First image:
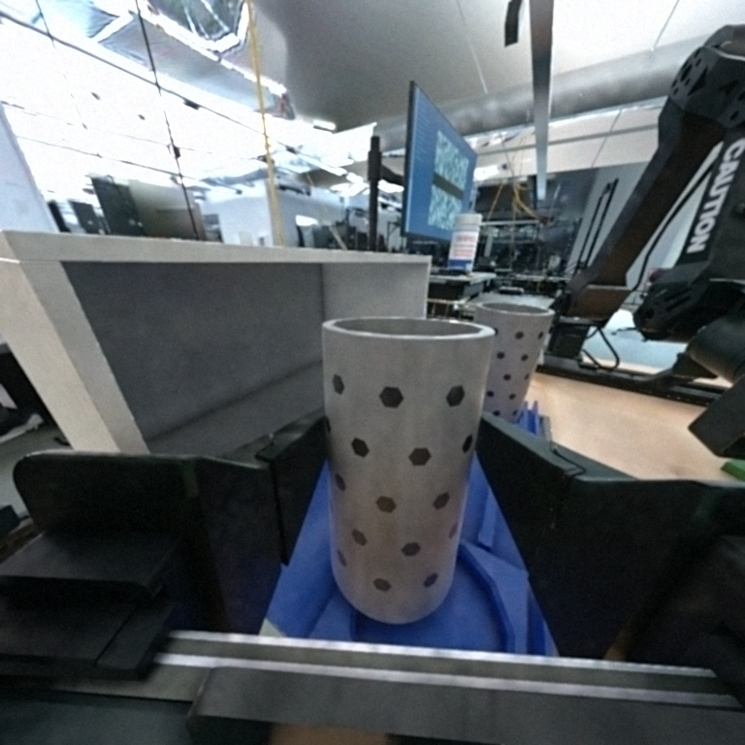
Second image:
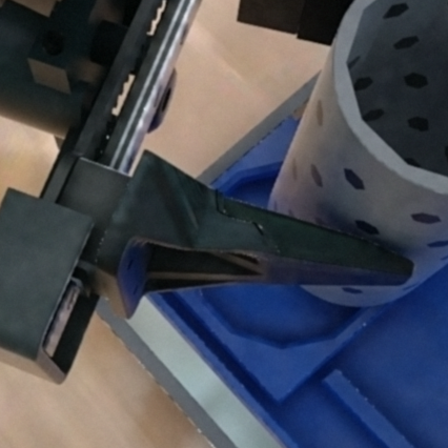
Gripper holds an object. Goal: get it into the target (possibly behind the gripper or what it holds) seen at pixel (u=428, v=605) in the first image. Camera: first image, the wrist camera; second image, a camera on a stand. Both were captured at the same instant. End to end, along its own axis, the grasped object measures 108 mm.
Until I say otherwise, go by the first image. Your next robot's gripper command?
Tilt the object's top 2.7° to the right and 7.0° nearer to the camera, pivoting on its bottom. Shift the object 20.0 mm to the right and 13.8 mm nearer to the camera. Then push it straight in.
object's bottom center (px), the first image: [391, 548]
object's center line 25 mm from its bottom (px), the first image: [393, 507]
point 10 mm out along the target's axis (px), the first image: [431, 592]
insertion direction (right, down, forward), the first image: [-0.03, 0.91, 0.42]
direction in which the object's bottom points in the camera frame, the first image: [-0.02, 0.95, 0.30]
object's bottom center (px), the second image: [354, 222]
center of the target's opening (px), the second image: [284, 251]
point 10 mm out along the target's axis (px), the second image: [285, 242]
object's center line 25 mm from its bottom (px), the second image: [372, 197]
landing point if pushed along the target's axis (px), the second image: [352, 227]
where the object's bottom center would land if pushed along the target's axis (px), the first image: [390, 554]

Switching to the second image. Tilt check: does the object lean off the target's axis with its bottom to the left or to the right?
left

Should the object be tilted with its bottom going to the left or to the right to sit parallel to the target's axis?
right
